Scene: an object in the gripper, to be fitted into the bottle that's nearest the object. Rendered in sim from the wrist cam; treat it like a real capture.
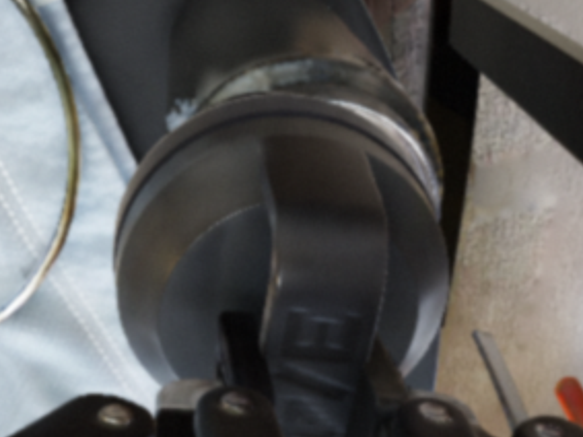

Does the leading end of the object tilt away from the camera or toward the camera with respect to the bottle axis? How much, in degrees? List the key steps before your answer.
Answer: If it were straight, the object would be seen about 25° from end-on
It's seen about 26° from end-on
Its back end leans 26 - 25 = 1° away from the camera, so its leading end points toward the camera
Answer: Toward, 1°
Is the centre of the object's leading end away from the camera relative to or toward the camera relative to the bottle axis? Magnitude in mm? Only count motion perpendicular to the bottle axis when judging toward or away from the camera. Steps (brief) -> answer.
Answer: Leading end at (268, 210), bottle at (314, 221)
Gap along the axis ≈ 7.4 mm
Pushed straight in, it lands at (266, 199)
Its miss has a component of 34.5 px toward the camera
Scale that way ≈ 3.25 px/mm
Offset = 34.5 / 3.25 = 10.6 mm
Answer: Toward, 10.6 mm
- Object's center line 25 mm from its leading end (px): (276, 254)
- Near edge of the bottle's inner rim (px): (283, 106)
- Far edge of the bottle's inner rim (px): (339, 323)
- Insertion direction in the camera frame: [0.04, -0.44, 0.90]
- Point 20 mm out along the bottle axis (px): (325, 254)
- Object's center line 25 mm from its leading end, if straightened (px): (277, 253)
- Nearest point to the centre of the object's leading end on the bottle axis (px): (318, 233)
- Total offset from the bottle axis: 15.6 mm
